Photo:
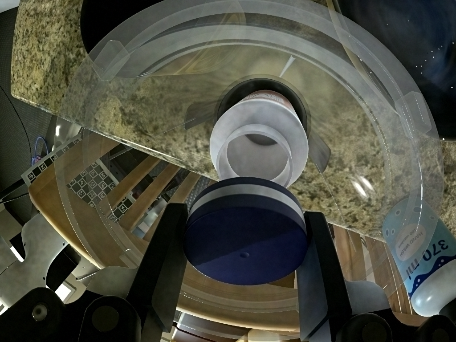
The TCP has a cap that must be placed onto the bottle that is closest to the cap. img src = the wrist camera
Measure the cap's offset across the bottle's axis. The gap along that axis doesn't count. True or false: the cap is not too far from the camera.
False
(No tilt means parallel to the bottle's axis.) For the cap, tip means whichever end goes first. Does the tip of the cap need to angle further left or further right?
Further right
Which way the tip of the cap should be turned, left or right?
It should be turned to the right.
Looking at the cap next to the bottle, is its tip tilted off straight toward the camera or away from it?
Its tip is tilted off toward the camera.
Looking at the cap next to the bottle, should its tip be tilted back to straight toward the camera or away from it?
Its tip should be tilted back away from the camera.
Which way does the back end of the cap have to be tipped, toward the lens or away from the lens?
Toward the lens
